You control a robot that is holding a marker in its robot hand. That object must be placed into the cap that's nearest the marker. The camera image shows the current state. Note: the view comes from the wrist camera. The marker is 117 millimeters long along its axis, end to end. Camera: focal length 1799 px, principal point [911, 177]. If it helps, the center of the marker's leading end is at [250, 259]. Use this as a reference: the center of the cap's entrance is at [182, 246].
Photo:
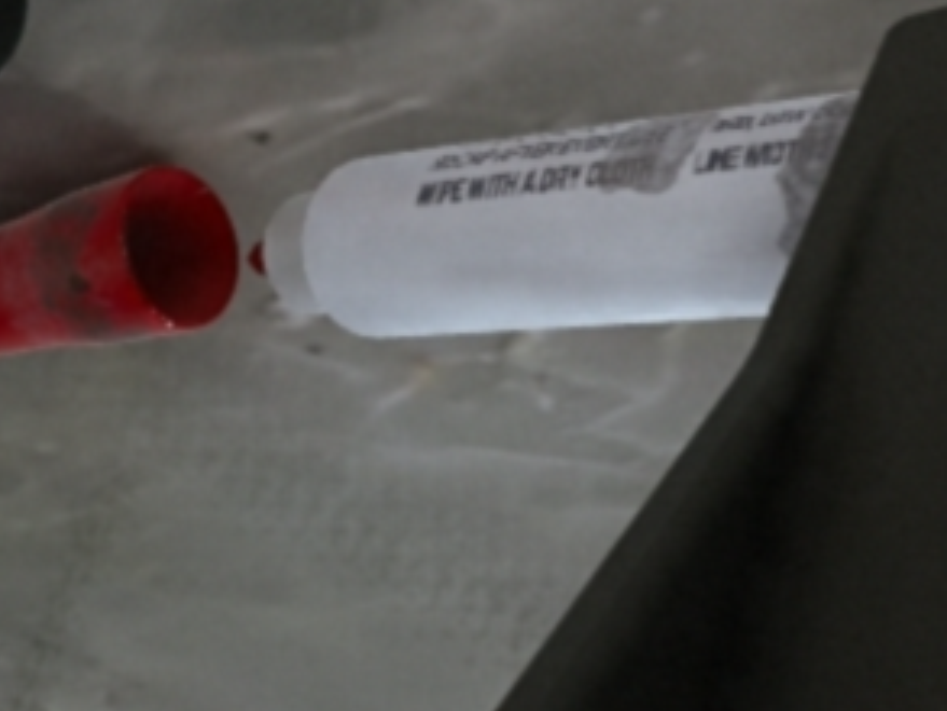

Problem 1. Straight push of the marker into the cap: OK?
Not yet. Tilt the marker's tail end 5 degrees up in the image and 14 degrees away from the camera, pivoting on its leading end. Shift the marker 2.4 mm up in the image and 0.8 mm away from the camera. Then slide it straight in.
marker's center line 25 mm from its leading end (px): [466, 238]
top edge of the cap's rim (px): [162, 171]
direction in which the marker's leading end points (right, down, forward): [-0.84, 0.09, 0.54]
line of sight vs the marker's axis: 37 degrees
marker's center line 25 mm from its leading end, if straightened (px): [510, 195]
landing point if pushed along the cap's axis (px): [183, 275]
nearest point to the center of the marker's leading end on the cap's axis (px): [248, 229]
